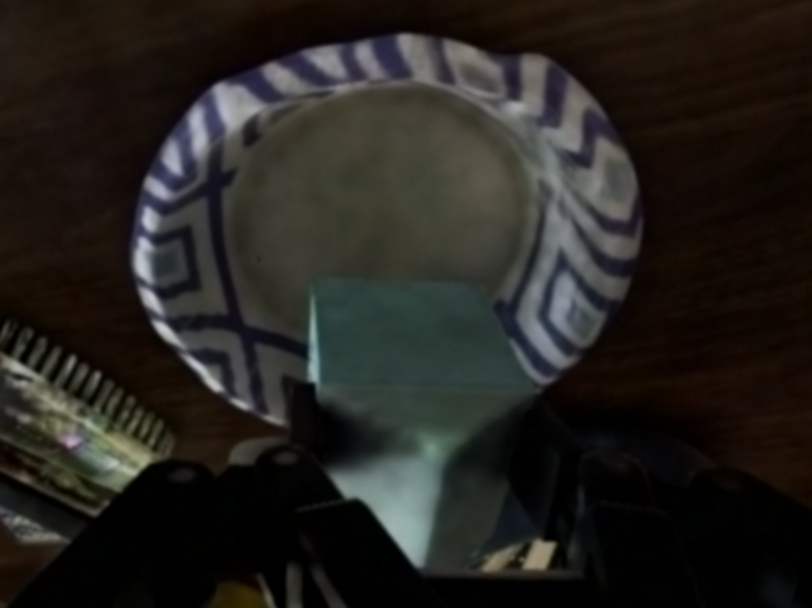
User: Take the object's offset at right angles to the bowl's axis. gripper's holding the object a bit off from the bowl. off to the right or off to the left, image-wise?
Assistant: to the right
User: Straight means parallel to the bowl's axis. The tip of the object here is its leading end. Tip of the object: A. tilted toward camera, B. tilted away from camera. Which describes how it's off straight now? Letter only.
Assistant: B
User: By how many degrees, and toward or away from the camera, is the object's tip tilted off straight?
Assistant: 8.5 degrees, away from the camera.
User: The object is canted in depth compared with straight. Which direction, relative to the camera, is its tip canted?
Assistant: Away from the camera
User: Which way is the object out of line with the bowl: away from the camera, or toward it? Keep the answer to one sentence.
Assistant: It is out of line away from the camera.
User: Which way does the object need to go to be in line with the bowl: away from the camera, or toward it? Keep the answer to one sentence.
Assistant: It needs to go toward the camera.
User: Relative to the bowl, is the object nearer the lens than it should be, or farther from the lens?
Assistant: Farther
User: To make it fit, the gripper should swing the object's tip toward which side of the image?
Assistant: Right
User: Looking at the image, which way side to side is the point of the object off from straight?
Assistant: Left
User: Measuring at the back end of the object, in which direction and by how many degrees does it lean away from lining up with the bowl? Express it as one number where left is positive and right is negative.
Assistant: -5.8°
